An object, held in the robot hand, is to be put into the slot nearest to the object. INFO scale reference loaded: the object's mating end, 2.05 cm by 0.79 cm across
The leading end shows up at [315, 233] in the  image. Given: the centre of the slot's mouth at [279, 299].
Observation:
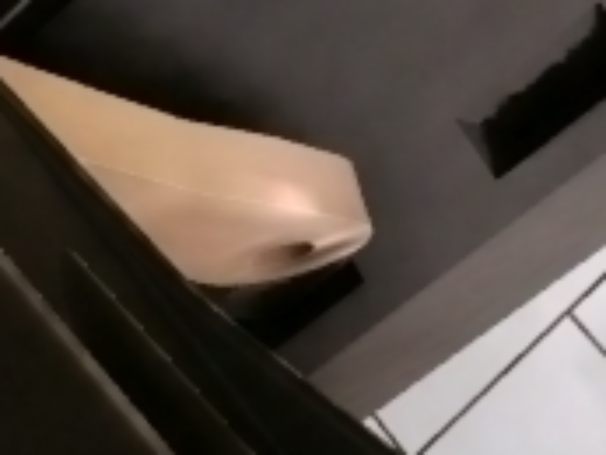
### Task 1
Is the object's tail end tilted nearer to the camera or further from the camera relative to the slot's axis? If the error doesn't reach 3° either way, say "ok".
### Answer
ok
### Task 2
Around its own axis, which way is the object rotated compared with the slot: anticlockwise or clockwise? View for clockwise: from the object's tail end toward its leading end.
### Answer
clockwise
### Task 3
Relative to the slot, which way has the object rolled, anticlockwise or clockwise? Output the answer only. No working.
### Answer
clockwise
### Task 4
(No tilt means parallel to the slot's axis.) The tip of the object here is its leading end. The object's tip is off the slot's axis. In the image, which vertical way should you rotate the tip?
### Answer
Up
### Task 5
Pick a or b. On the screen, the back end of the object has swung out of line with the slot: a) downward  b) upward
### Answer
b
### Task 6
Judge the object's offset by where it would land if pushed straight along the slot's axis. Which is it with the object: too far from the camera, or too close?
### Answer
Too close to the camera, 9.0 mm.
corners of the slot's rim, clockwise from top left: [199, 317], [325, 217], [365, 281], [234, 381]
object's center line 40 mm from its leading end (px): [127, 179]
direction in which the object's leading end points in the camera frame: [0.60, 0.28, 0.75]
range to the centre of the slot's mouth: 22.1 cm
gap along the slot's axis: 8.2 mm
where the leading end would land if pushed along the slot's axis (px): [348, 236]
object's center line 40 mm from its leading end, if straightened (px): [119, 211]
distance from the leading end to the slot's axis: 12.1 mm
